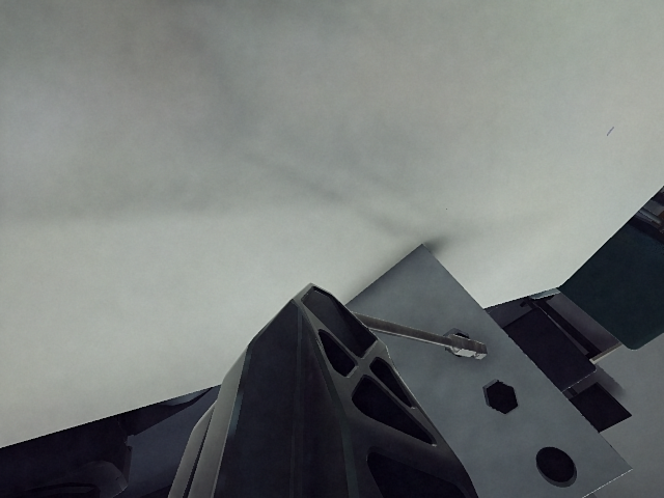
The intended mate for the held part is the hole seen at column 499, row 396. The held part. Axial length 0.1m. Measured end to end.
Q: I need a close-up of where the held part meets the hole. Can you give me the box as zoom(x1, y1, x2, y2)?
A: zoom(380, 290, 570, 480)
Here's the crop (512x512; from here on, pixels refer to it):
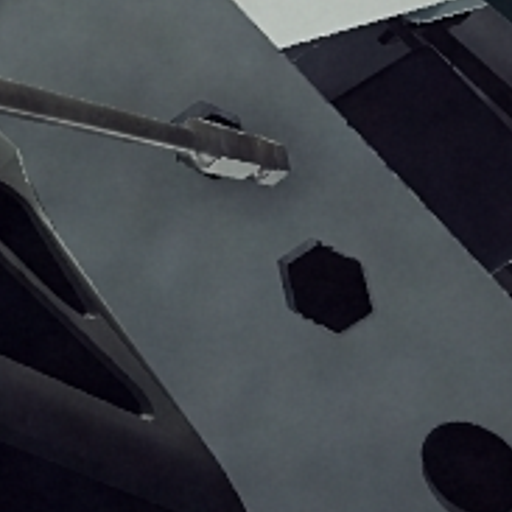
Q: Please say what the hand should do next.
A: Tilt the held part's rear end 14 degrees right and 2 degrees toward the top of the picture, pivoting on its leading end. Shift the held part 2.6 mm right and 16.7 mm toward the bottom of the picture. Then slide it straight in.
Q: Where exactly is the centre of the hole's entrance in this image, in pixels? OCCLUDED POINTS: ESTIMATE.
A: (323, 285)
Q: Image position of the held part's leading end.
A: (269, 161)
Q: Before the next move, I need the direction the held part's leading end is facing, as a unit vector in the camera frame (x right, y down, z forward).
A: [0.69, 0.31, 0.65]
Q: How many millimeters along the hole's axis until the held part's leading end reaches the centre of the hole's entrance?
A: Can't tell exactly when looking along the axis: about 8 to 25 mm. A look from the side would help.
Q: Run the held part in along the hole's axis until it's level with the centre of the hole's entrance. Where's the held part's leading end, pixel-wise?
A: (279, 173)
